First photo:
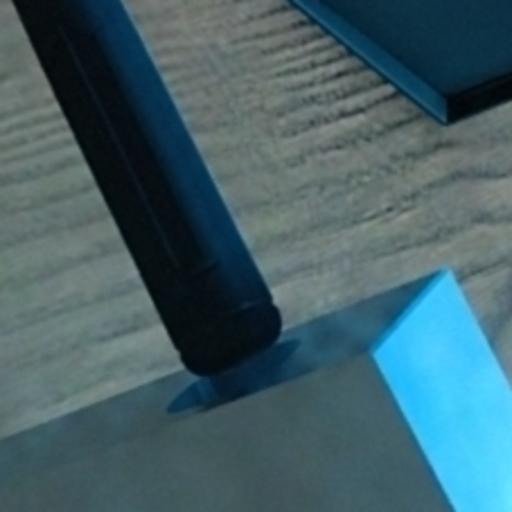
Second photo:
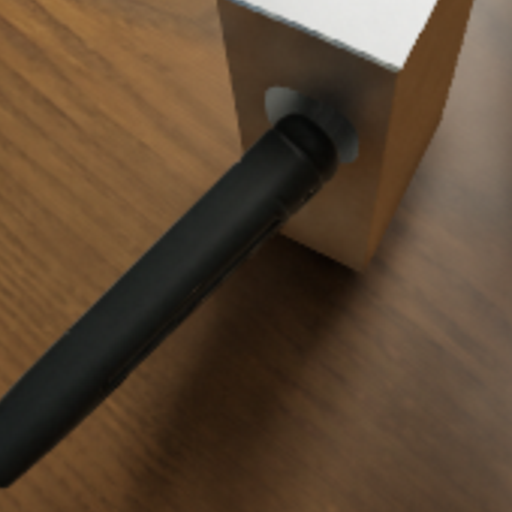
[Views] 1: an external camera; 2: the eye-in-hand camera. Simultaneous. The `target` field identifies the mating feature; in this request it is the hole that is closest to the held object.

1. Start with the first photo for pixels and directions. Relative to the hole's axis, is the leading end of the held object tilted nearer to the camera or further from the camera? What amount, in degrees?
Nearer, 21°
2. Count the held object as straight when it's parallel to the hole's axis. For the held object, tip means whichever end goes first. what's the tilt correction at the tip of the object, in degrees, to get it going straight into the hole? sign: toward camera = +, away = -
-21°
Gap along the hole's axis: 2.1 mm
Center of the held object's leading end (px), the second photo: (323, 132)
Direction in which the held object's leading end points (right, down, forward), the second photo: [0.71, -0.70, -0.05]
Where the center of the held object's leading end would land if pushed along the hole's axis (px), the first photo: (250, 375)
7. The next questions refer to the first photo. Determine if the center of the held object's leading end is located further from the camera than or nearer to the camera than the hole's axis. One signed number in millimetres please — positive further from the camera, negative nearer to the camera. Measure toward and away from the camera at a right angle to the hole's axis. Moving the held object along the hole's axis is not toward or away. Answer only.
-5.6
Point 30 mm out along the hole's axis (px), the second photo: (228, 273)
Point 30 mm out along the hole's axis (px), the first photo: (136, 199)
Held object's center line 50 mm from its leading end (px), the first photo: (96, 65)
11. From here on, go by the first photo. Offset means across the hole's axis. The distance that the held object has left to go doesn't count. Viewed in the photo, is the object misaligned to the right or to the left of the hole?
Right
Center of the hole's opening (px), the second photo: (311, 126)
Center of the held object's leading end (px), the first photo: (243, 363)
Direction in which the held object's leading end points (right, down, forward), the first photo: [0.43, 0.89, -0.13]
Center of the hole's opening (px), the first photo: (232, 376)
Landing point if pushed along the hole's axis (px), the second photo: (329, 121)
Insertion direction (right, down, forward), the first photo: [0.48, 0.85, 0.22]
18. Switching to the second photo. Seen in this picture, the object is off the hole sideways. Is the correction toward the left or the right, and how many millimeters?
Toward the left, 2.2 mm
